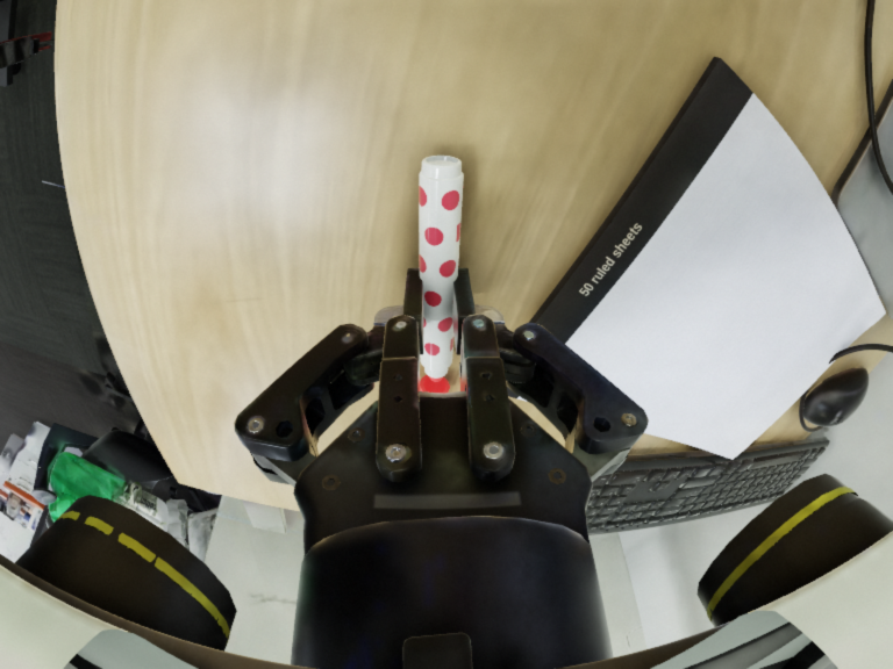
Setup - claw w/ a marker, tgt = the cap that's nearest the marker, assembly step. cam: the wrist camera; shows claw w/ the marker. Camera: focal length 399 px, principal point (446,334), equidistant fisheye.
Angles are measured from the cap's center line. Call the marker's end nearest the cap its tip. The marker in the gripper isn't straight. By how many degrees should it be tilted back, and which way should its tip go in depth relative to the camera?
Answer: 1.7°, tip toward the camera

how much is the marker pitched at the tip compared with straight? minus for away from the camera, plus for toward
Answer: -1.7°

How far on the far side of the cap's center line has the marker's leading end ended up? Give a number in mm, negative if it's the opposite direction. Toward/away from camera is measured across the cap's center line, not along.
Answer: -3

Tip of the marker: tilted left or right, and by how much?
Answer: Right by 8.6°

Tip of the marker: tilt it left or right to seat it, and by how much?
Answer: Left by 8.6°

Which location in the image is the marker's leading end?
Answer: (435,378)

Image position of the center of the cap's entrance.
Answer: (434,385)

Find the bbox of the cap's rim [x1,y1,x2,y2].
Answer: [423, 376, 446, 394]

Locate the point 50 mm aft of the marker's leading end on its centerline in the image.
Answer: (437,307)

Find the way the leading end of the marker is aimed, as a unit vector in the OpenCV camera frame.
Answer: [-0.03, 0.75, 0.67]

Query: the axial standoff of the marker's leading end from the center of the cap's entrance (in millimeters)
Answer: 8 mm

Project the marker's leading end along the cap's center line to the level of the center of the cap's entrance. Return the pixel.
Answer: (433,388)

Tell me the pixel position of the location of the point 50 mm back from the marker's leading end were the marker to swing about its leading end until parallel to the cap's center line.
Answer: (453,308)
